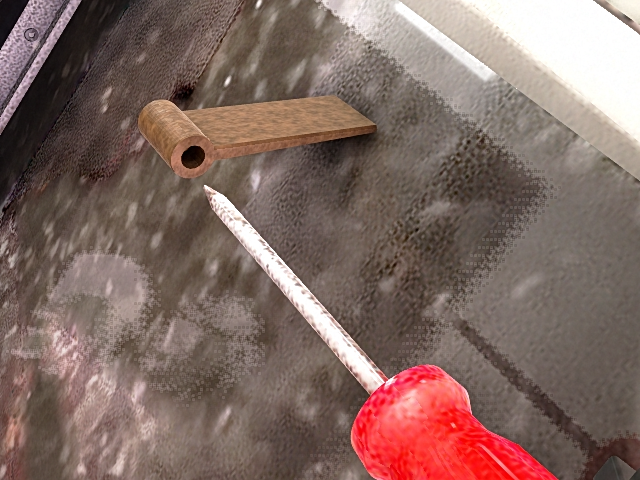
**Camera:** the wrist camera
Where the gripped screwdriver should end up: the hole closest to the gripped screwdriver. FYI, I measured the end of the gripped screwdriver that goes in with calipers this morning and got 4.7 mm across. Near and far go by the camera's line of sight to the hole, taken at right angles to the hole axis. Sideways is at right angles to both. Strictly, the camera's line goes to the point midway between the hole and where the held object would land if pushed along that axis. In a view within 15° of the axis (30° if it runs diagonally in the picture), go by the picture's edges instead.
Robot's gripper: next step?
Shift the gripped screwdriver 3.1 mm to the right and 1.5 mm toward the viewer. Then slide it straight in.
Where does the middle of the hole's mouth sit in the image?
(193, 157)
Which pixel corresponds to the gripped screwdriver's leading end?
(205, 187)
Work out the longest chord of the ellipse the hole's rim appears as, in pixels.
25
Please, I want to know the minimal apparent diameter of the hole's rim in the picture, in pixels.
21
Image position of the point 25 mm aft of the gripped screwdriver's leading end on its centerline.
(245, 234)
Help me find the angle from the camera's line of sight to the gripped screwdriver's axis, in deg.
38
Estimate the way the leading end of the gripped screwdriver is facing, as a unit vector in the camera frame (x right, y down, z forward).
[-0.51, -0.52, 0.69]
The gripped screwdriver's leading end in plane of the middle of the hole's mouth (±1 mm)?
No
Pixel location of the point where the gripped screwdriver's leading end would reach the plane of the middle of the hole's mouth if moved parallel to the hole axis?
(187, 167)
